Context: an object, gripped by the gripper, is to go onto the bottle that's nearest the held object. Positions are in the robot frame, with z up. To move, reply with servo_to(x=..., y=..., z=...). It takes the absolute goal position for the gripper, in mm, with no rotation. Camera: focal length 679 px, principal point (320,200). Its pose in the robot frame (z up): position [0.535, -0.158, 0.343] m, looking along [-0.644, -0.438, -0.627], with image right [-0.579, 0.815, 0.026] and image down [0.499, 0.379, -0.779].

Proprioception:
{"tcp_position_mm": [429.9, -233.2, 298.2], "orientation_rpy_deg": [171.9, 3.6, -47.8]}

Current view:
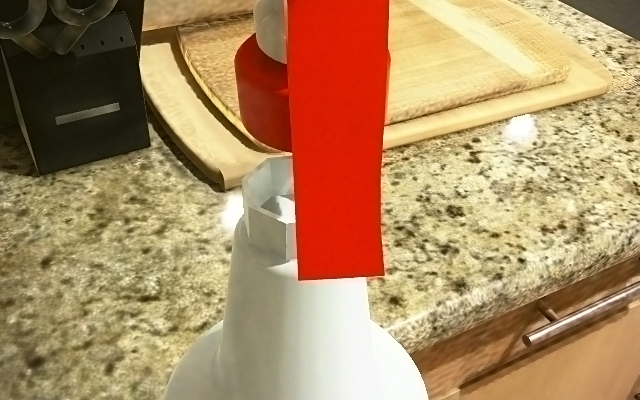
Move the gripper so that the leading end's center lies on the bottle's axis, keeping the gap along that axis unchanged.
servo_to(x=434.5, y=-234.1, z=298.2)
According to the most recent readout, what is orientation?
[171.9, 3.6, -47.8]
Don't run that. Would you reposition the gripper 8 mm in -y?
servo_to(x=429.9, y=-241.2, z=298.2)
